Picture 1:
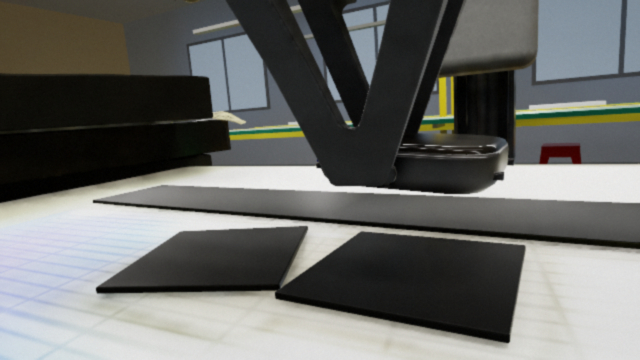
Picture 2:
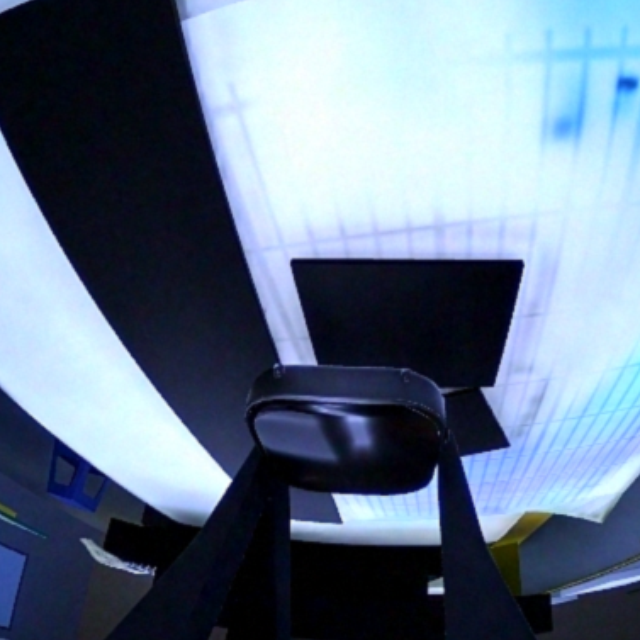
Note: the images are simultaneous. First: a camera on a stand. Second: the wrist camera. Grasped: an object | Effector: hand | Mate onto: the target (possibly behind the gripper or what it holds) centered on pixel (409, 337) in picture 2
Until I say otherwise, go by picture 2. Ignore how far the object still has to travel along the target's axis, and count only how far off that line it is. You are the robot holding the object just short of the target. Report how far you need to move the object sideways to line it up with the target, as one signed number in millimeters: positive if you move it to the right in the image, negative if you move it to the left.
+13.7 mm

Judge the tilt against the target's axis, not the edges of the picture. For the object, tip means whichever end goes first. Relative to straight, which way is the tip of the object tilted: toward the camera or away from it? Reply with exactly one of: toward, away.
away

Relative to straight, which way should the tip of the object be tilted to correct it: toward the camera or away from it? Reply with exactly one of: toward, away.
toward

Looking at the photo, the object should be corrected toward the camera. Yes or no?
Yes

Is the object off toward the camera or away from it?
away
